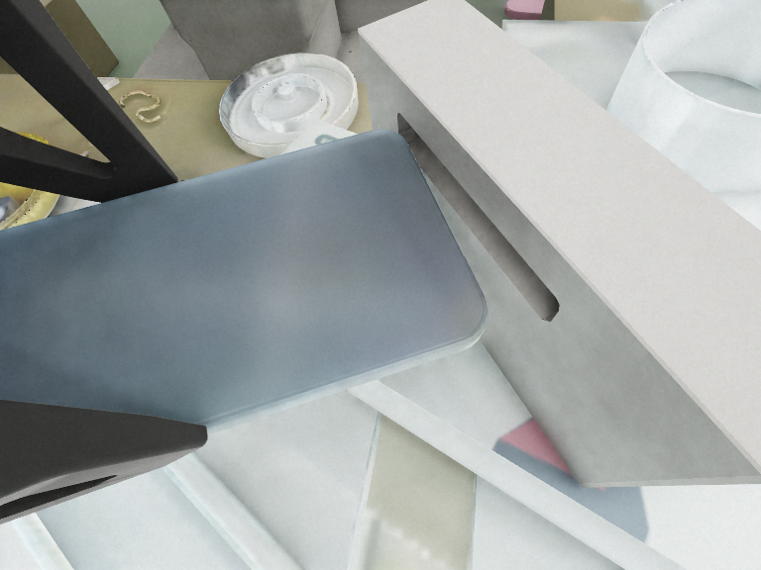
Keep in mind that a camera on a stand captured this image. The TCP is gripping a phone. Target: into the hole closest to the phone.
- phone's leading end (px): (441, 217)
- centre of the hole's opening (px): (463, 205)
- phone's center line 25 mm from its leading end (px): (352, 243)
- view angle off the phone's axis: 73°
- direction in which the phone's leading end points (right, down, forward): [0.95, -0.29, 0.09]
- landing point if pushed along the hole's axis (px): (463, 206)

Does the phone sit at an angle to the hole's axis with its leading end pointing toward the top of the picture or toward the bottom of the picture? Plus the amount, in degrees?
9° down

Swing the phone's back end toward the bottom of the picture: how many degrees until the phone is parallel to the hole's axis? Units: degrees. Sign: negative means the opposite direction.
9

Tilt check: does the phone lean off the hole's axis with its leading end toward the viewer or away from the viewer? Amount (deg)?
3° toward

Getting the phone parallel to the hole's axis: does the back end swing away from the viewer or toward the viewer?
toward
